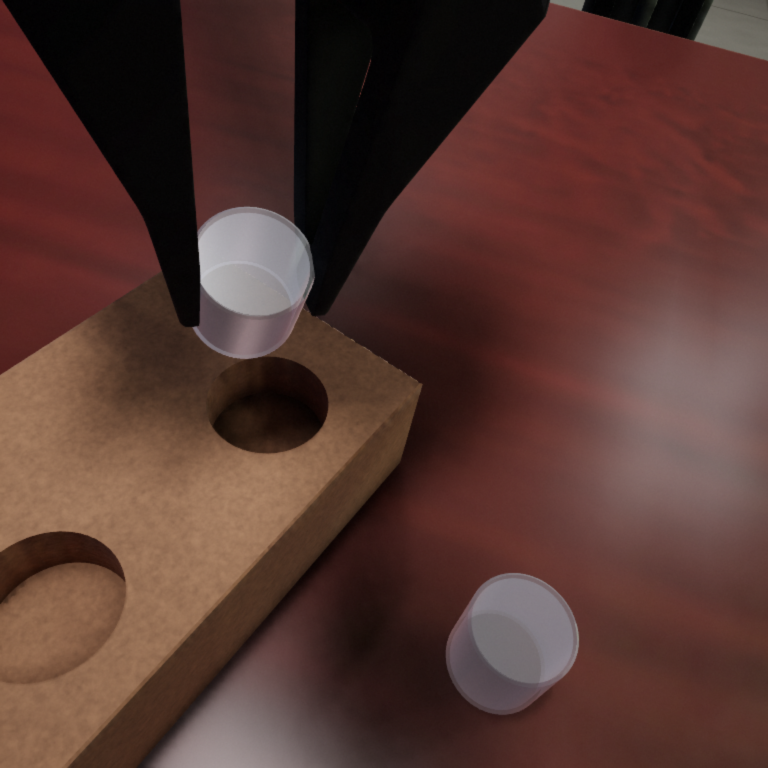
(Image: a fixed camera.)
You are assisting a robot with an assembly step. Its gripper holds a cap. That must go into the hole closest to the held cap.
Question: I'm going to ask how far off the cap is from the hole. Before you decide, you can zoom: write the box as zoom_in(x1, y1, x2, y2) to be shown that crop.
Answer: zoom_in(20, 110, 480, 570)
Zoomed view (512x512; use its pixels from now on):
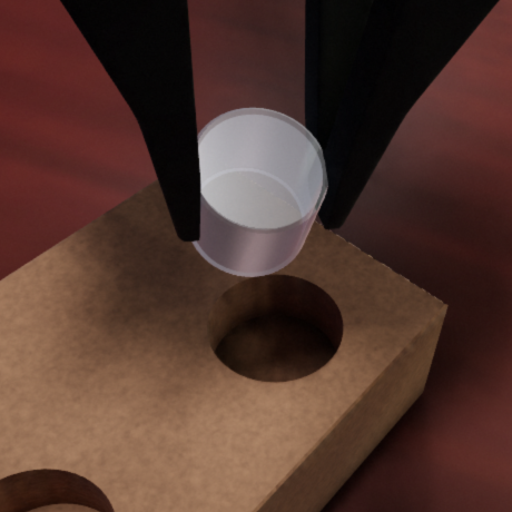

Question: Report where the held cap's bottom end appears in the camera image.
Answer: x=247, y=220

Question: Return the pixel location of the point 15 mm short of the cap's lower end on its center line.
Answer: x=255, y=190

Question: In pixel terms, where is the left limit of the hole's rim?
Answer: x=206, y=327

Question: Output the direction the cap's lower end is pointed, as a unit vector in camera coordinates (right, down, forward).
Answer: [-0.29, 0.29, 0.91]

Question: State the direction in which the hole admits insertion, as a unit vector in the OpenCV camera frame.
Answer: [-0.13, 0.62, 0.77]

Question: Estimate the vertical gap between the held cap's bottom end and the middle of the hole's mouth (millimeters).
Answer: 14.1

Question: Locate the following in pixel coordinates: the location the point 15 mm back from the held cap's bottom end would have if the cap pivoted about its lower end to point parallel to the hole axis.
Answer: x=245, y=166

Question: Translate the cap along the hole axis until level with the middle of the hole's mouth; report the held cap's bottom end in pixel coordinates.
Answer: x=249, y=264

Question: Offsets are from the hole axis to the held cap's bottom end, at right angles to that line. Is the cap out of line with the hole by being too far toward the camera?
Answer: No

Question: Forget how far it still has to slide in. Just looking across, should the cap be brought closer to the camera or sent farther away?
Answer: closer

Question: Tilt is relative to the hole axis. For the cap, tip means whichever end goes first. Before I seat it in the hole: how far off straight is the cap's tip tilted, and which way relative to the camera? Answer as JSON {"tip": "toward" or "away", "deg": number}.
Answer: {"tip": "away", "deg": 21.6}

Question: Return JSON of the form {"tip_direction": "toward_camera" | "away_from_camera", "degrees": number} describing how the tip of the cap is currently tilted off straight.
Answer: {"tip_direction": "away_from_camera", "degrees": 21.6}

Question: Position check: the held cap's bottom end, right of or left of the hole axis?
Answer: left
